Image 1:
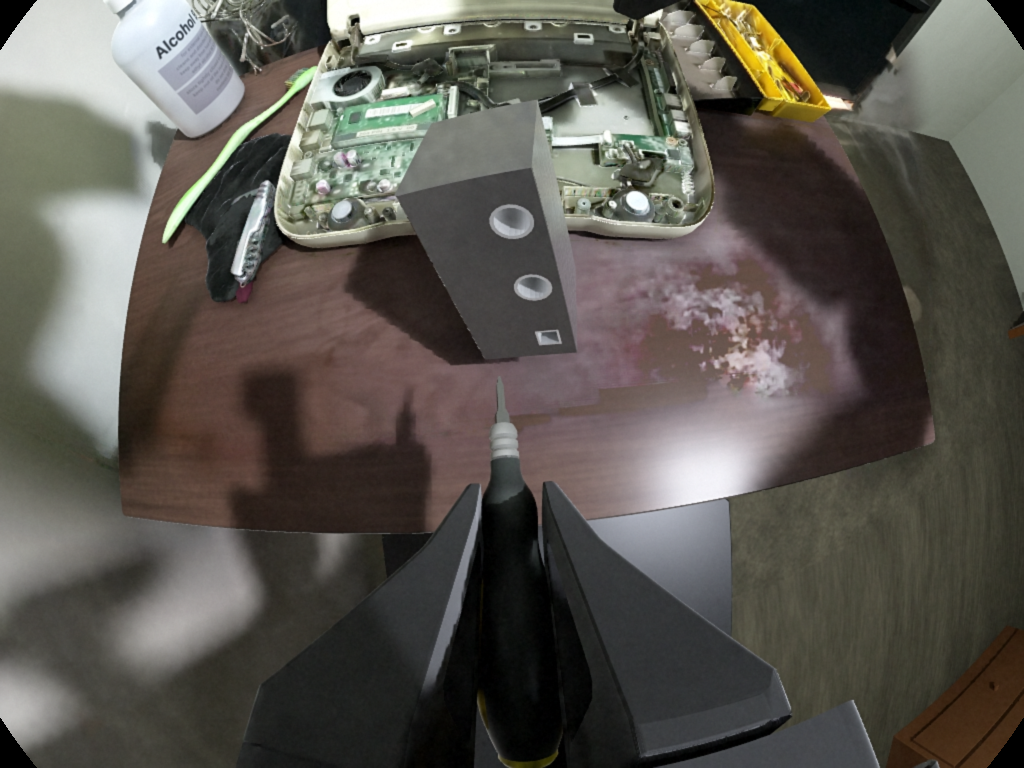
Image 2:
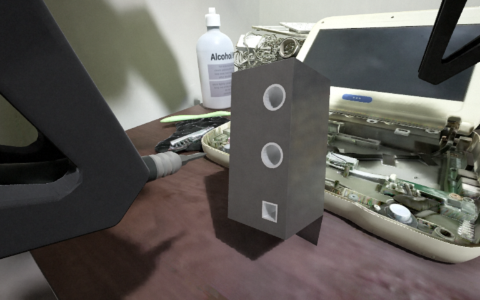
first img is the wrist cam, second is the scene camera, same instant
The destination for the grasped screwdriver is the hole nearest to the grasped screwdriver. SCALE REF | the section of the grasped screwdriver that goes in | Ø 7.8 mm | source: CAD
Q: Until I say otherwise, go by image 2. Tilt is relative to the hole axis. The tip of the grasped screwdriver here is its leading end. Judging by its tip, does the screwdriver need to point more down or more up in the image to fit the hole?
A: down

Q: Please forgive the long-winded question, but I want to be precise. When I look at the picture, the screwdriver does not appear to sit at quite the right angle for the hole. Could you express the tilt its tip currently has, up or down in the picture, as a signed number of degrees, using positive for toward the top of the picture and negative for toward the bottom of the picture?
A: +9°

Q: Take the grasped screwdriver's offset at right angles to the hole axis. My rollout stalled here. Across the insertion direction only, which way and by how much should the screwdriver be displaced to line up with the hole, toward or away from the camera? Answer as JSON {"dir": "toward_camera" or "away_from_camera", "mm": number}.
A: {"dir": "toward_camera", "mm": 8}

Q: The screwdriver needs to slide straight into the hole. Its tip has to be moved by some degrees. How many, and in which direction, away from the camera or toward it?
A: 6 degrees, toward the camera.

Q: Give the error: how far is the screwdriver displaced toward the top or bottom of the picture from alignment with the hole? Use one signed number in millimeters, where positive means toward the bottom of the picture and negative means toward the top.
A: -3 mm

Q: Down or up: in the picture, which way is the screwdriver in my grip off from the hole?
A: up
